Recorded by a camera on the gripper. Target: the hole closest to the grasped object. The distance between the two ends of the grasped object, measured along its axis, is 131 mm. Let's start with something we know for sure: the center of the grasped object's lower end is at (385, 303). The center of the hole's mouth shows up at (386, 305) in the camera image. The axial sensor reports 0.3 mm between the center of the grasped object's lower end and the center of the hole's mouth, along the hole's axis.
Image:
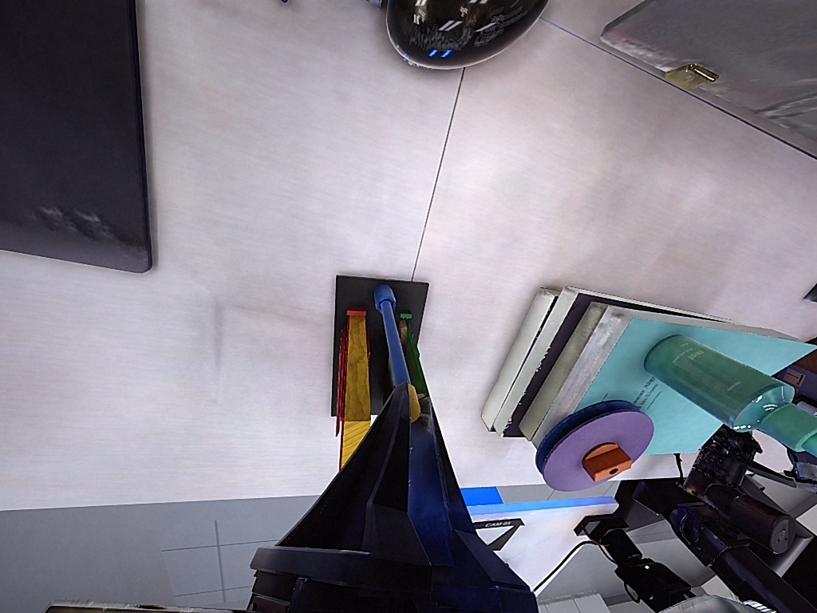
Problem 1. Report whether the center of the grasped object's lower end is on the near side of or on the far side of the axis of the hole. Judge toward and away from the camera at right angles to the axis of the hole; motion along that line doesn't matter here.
near side

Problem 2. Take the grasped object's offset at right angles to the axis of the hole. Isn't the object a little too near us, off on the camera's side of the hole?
Yes

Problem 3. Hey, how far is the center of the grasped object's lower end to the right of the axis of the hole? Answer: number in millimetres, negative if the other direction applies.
0
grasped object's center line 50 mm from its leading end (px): (391, 332)
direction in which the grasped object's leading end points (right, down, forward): [-0.17, -0.45, 0.88]
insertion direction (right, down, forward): [-0.18, -0.43, 0.88]
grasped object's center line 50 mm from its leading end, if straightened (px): (391, 331)
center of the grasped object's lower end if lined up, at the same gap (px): (386, 305)
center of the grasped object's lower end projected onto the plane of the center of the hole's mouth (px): (385, 303)
